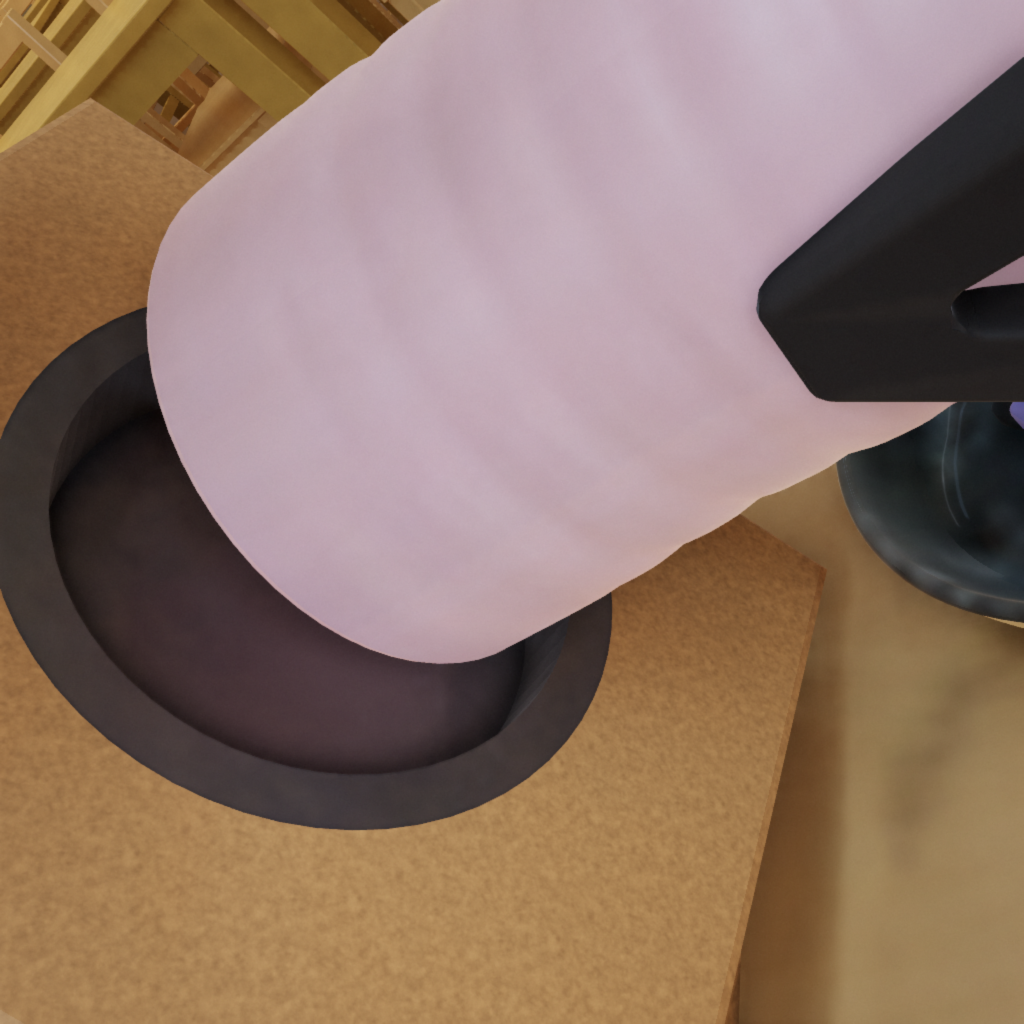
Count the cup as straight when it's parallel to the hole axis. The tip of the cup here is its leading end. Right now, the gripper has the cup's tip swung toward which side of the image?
Left
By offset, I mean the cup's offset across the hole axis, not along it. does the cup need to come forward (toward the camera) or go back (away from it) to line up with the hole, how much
forward, 11.9 mm
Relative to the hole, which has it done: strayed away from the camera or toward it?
away
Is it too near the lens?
No
